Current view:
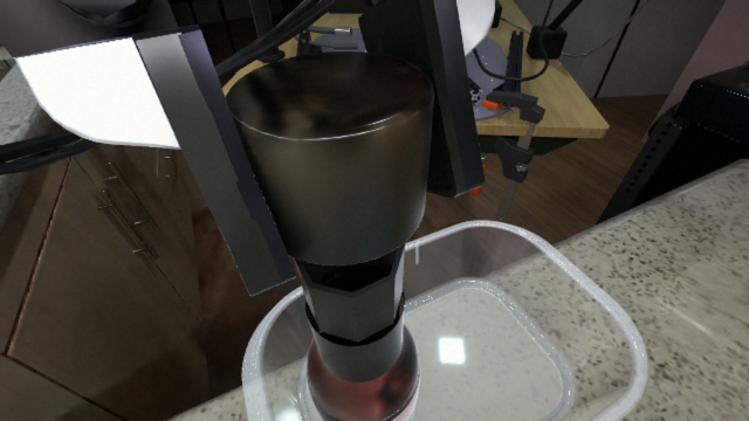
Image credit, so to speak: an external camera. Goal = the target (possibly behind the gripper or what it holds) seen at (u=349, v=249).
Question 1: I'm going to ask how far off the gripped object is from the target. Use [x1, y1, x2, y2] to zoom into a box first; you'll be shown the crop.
[150, 11, 560, 421]
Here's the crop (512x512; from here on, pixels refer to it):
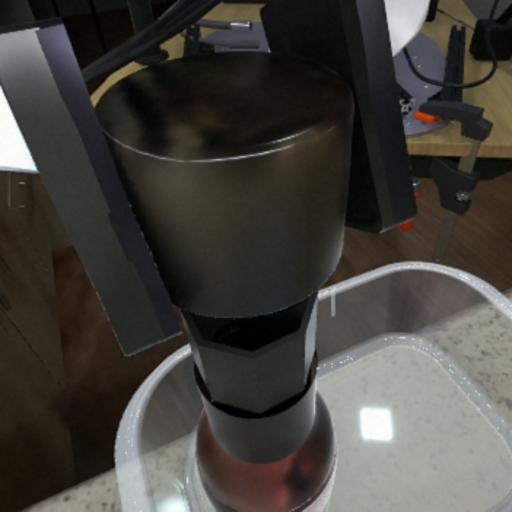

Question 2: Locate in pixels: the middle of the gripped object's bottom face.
(242, 239)

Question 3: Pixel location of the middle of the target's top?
(248, 297)

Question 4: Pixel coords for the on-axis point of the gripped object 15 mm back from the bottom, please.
(231, 162)

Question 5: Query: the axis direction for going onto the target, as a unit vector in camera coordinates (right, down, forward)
[0.02, 0.73, 0.69]

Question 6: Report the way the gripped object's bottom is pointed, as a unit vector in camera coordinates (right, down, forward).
[0.04, 0.74, 0.67]

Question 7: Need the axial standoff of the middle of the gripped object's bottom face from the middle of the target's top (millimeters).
19.2

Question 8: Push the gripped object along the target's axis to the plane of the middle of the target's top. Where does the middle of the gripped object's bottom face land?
(250, 310)

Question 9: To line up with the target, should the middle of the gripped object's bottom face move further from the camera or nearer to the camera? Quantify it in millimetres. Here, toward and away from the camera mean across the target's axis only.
3.3 mm further

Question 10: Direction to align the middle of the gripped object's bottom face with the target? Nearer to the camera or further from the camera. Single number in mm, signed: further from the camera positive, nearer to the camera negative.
3.3

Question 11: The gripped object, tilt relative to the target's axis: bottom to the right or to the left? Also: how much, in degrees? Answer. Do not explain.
1.0° right

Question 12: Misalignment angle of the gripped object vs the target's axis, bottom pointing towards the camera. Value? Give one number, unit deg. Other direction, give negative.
1.4
